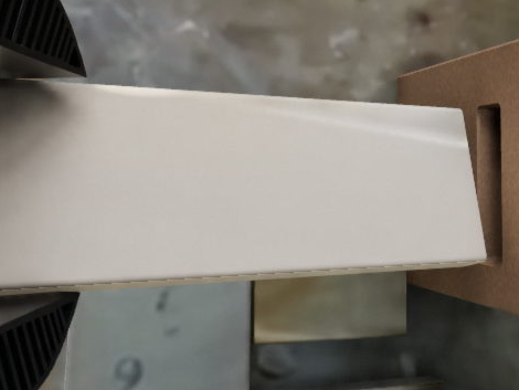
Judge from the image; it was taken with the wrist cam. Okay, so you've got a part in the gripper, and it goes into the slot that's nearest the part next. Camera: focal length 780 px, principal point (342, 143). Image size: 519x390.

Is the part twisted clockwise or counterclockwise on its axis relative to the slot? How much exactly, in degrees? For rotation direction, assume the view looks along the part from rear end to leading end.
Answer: 14.1° counterclockwise
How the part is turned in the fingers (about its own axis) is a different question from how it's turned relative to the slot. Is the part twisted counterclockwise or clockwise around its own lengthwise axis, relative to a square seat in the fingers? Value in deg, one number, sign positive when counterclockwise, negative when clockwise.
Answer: 15.0
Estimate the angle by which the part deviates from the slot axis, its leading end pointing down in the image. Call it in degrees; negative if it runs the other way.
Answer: 0.4
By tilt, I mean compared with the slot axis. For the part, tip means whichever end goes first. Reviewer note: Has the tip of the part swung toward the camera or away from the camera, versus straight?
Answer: The tip has swung 10.8° away from the camera.
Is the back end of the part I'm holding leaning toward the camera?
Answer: Yes.
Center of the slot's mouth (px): (489, 184)
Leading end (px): (462, 186)
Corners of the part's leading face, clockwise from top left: (438, 119), (462, 107), (488, 260), (461, 267)
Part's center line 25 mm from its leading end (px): (394, 186)
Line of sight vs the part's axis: 50.7°
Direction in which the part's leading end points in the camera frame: [0.86, 0.03, 0.51]
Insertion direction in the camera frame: [0.94, 0.01, 0.34]
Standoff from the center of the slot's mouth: 0.0084 m
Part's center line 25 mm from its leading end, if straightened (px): (386, 187)
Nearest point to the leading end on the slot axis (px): (464, 184)
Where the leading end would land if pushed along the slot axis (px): (486, 186)
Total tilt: 10.8°
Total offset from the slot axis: 0.0018 m
